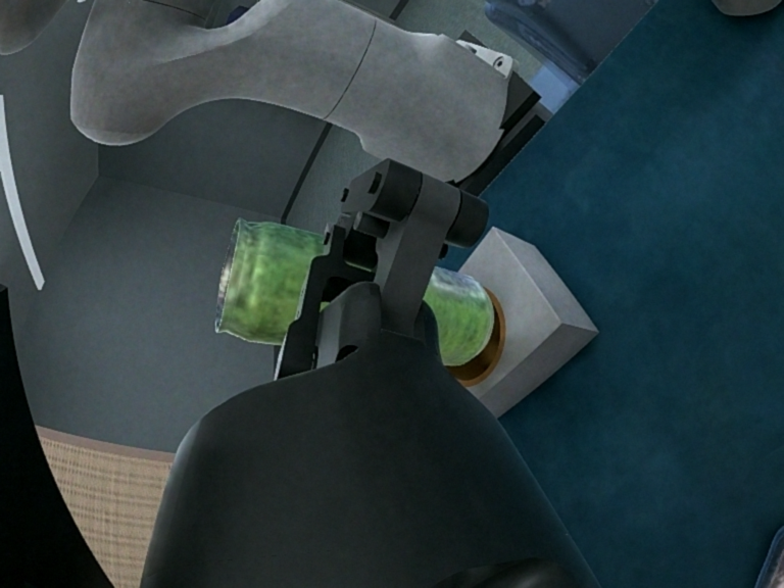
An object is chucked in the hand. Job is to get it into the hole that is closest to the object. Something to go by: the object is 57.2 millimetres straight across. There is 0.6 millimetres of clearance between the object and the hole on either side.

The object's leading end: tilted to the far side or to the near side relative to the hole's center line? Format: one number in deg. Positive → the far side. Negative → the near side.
1
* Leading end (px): (466, 322)
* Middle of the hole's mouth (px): (466, 335)
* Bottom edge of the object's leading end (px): (459, 359)
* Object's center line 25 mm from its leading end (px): (437, 316)
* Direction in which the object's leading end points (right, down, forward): [0.84, 0.18, 0.51]
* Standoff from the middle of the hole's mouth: 0.26 cm
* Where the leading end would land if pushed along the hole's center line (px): (469, 322)
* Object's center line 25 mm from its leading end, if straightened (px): (436, 316)
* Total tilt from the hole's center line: 1 deg
